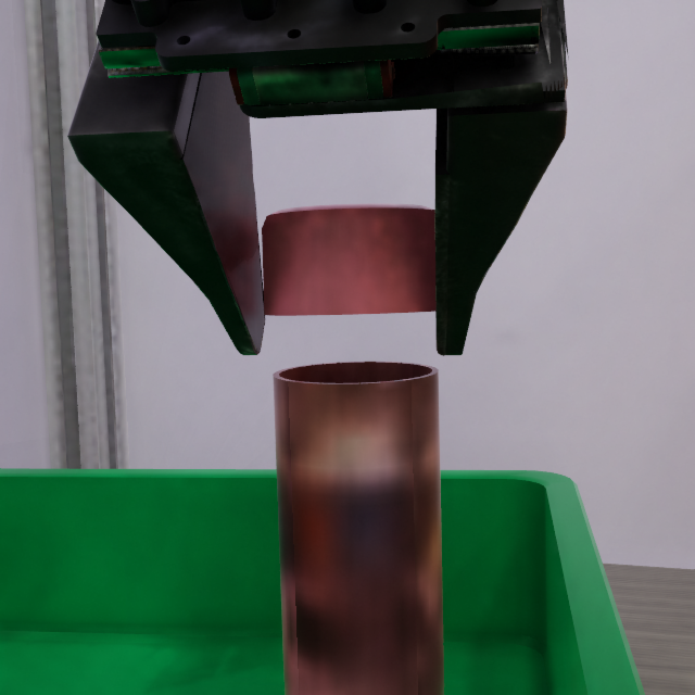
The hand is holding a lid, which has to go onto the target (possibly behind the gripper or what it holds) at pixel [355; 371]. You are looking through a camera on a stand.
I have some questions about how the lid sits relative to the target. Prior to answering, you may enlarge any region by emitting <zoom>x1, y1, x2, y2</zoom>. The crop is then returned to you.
<zoom>180, 150, 480, 450</zoom>
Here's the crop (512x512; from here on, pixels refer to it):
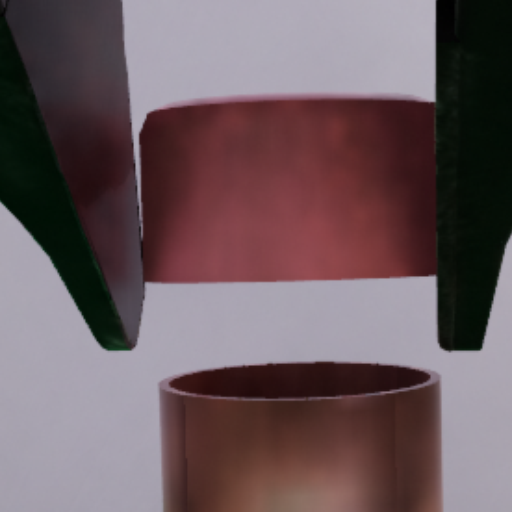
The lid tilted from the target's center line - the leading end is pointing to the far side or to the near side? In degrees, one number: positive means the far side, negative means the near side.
-3
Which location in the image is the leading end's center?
(298,277)
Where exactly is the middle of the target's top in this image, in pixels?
(299,379)
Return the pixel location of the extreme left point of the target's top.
(157,383)
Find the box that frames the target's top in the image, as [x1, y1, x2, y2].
[158, 361, 441, 400]
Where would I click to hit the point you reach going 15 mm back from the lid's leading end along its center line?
(295,172)
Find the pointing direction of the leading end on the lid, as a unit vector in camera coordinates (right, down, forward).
[0.03, 1.00, 0.05]
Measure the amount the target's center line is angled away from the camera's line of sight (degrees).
82
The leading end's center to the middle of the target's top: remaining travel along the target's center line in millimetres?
15.2 mm
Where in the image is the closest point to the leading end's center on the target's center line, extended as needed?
(296,275)
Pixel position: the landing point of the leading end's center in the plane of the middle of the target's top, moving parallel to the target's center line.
(301,382)
